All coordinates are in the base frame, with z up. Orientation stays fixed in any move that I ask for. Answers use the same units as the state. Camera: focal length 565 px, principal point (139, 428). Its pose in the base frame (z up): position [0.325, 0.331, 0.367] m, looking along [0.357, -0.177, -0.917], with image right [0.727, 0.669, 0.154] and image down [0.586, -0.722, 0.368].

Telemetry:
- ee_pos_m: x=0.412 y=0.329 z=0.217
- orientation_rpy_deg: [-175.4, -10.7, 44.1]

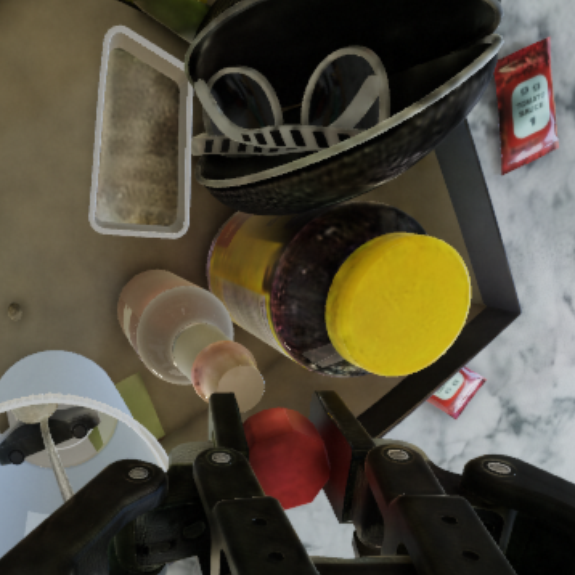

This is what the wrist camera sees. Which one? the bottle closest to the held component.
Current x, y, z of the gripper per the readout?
x=0.412 y=0.329 z=0.217

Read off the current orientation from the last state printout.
[-175.4, -10.7, 44.1]
